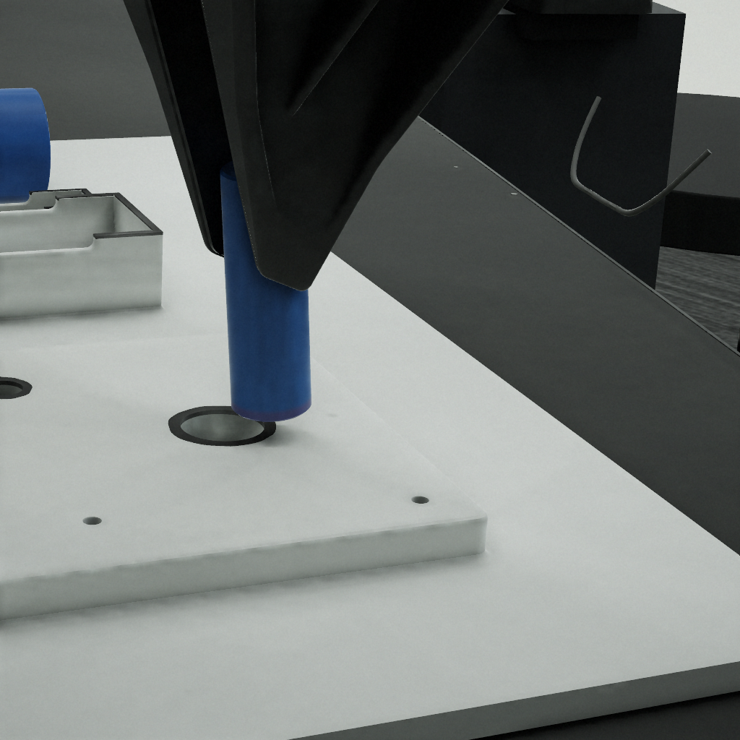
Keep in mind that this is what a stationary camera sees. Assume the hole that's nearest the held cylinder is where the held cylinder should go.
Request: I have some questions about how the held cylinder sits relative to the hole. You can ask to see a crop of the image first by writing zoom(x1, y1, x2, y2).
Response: zoom(130, 210, 430, 510)
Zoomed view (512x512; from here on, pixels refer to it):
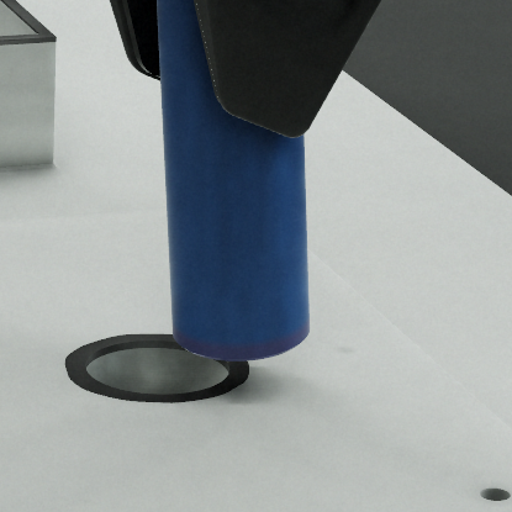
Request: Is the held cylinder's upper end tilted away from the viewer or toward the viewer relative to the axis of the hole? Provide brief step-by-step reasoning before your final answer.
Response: Bottom at (241, 333)
20 mm back along its center line: (235, 176)
If it were straight, that would be at (248, 172)
The difference has a component of 3.2 px toward the viewer
At about 2.75 px/mm, that's 3.2 / 2.75 = 1.2 mm
Its upper end leans asin(1.2 / 20) = 3° that way, so its bottom points away from the viewer
Answer: toward
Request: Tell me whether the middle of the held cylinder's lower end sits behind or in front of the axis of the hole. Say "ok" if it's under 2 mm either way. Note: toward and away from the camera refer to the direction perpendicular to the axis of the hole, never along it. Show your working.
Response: Bottom at (241, 333), hole at (157, 367)
Gap along the axis ≈ 5.8 mm
Pushed straight in, it lands at (239, 379)
Its miss has a component of 9.8 px toward the viewer
Scale that way ≈ 3.16 px/mm
Offset = 9.8 / 3.16 = 3.1 mm
Answer: in front
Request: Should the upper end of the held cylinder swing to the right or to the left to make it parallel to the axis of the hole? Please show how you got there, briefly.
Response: Bottom at (241, 333)
20 mm back along its center line: (235, 176)
If it were straight, that would be at (248, 172)
The difference has a component of 12.9 px to the left
At about 8.69 px/mm, that's 12.9 / 8.69 = 1.5 mm
Its upper end leans asin(1.5 / 20) = 4° that way, so its bottom points to the right
Answer: right
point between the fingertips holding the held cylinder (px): (215, 103)
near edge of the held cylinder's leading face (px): (241, 363)
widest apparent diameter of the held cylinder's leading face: 137 px
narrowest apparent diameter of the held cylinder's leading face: 57 px
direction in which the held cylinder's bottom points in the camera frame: [0.02, 0.92, 0.40]
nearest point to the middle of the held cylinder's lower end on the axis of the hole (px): (159, 321)
